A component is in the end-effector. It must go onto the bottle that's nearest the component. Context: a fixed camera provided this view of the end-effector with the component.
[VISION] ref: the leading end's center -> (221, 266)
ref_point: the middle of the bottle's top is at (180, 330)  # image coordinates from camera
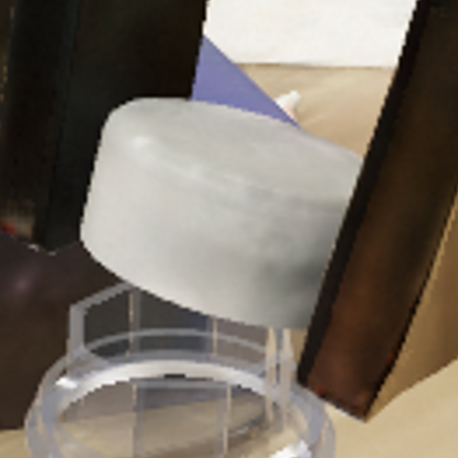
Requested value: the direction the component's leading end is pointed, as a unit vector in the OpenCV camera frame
[-0.24, 0.85, 0.48]
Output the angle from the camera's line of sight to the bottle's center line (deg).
61 deg
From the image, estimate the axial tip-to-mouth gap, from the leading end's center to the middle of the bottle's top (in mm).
6.3 mm
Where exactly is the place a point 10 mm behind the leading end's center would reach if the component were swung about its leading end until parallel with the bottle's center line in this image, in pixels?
(229, 163)
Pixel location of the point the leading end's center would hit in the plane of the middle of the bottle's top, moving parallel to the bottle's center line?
(216, 327)
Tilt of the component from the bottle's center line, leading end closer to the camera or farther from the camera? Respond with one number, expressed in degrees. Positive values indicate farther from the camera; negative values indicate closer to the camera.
-9
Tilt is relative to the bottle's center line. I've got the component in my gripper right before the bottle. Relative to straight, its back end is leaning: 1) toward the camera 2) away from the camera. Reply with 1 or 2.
2
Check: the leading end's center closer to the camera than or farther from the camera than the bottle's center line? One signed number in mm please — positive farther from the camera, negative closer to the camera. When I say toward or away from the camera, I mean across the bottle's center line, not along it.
1.0
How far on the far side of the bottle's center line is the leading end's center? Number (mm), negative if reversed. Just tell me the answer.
1.0
